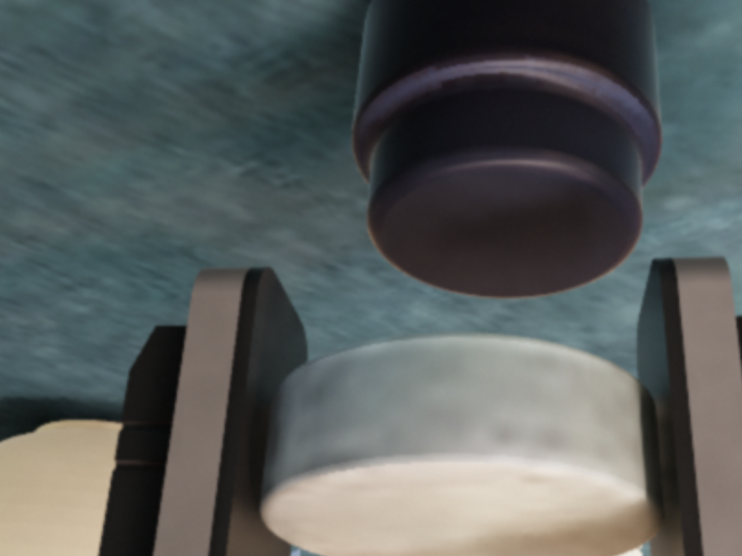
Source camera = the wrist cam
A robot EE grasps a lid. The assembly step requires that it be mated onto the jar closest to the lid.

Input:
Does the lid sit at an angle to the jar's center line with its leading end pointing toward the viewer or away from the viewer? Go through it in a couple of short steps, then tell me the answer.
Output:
If it were straight, the lid would be seen about 70° from end-on
It's seen about 68° from end-on
Its rear end leans 70 - 68 = 2° toward the viewer, so its leading end points away from the viewer
So: Away
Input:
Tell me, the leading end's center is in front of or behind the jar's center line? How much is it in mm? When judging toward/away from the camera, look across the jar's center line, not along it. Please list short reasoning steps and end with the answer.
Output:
Leading end at (463, 416), jar at (502, 241)
Gap along the axis ≈ 26.4 mm
Pushed straight on, it lands at (472, 203)
Its miss has a component of 37.4 px toward the viewer
Scale that way ≈ 4.37 px/mm
Offset = 37.4 / 4.37 = 8.6 mm
So: In front, 8.6 mm
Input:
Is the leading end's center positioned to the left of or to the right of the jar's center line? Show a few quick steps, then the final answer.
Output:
Leading end at (463, 416), jar at (502, 241)
Gap along the axis ≈ 26.4 mm
Pushed straight on, it lands at (472, 203)
Its miss has a component of 31.6 px to the left
Scale that way ≈ 8.27 px/mm
Offset = 31.6 / 8.27 = 3.8 mm
So: Left
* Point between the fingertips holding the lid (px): (463, 344)
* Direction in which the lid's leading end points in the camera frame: [0.02, -0.91, 0.42]
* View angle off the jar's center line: 60°
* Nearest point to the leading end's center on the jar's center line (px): (497, 442)
